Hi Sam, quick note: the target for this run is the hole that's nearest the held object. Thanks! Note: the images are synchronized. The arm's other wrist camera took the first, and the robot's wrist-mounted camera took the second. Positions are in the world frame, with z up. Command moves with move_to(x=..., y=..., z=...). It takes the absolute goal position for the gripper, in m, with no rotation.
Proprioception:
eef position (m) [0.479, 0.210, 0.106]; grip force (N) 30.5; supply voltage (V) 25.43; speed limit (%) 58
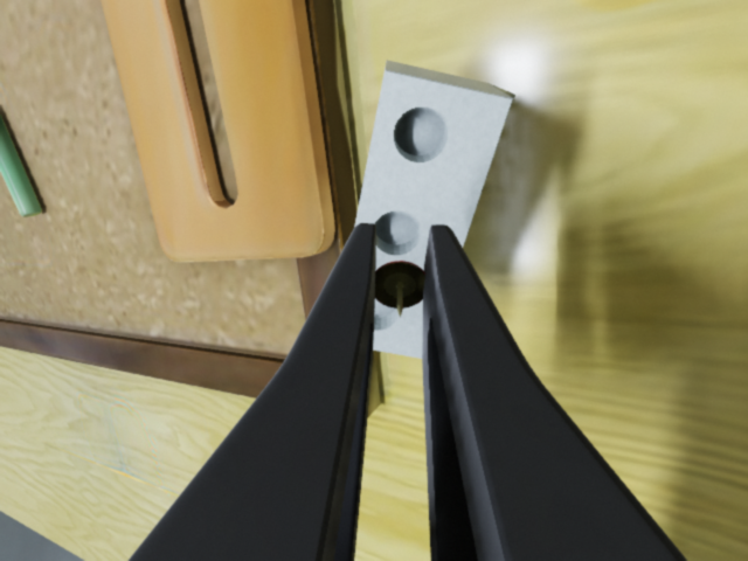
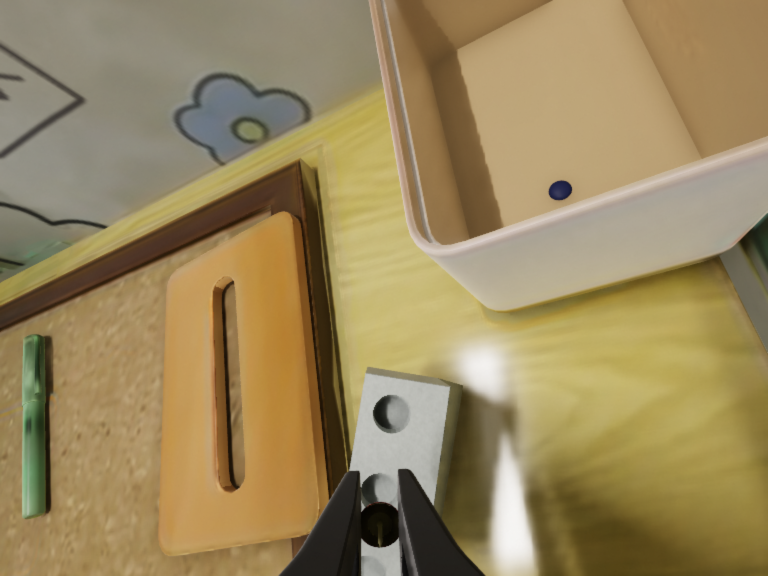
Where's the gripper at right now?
[0.479, 0.210, 0.106]
